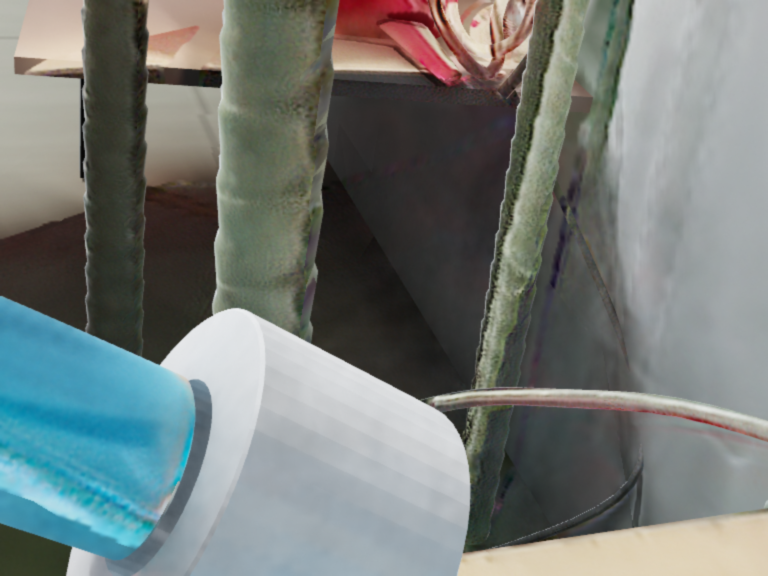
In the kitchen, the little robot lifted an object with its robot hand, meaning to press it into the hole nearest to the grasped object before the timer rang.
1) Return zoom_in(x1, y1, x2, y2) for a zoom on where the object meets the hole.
zoom_in(0, 196, 380, 576)
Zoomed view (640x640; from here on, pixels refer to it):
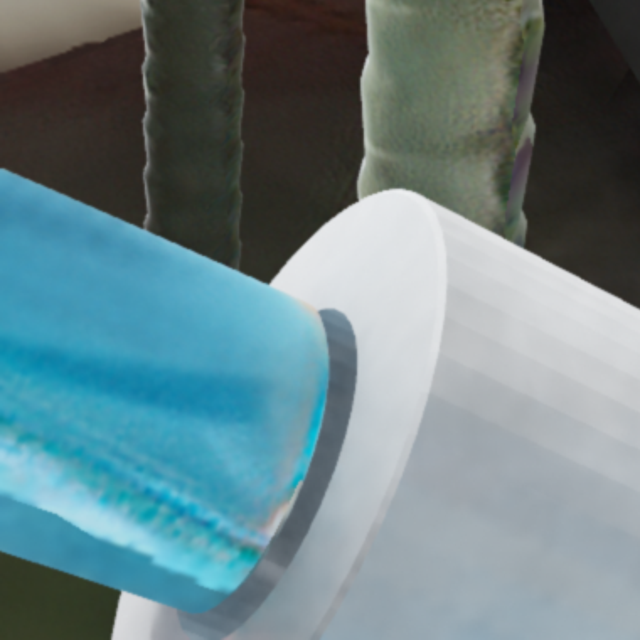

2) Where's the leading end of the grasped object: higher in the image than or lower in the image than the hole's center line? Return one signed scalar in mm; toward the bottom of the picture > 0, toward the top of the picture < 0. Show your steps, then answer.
Leading end at [255, 455], hole at [263, 470]
Gap along the axis ≈ 1.2 mm
Pushed straight in, it lands at [265, 459]
Its miss has a component of 11.0 px toward the top of the picture
Scale that way ≈ 9.14 px/mm
Offset = 11.0 / 9.14 = 1.2 mm
=> -1.2

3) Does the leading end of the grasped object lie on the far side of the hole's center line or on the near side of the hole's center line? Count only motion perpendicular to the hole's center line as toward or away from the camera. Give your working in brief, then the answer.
Leading end at [255, 455], hole at [263, 470]
Gap along the axis ≈ 1.2 mm
Pushed straight in, it lands at [265, 459]
Its miss has a component of 3.3 px to the far side
Scale that way ≈ 3.01 px/mm
Offset = 3.3 / 3.01 = 1.1 mm
=> Far side

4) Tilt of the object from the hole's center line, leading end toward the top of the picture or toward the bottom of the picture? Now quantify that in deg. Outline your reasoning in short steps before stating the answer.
Leading end at [255, 455]
20 mm back along its center line: [91, 394]
If it were straight, that would be at [94, 384]
The difference has a component of 10.6 px toward the bottom of the picture
At about 9.51 px/mm, that's 10.6 / 9.51 = 1.1 mm
Its rear end leans asin(1.1 / 20) = 3° that way, so its leading end points toward the top of the picture
=> 3° up

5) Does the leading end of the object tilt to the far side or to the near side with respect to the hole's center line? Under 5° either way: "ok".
ok
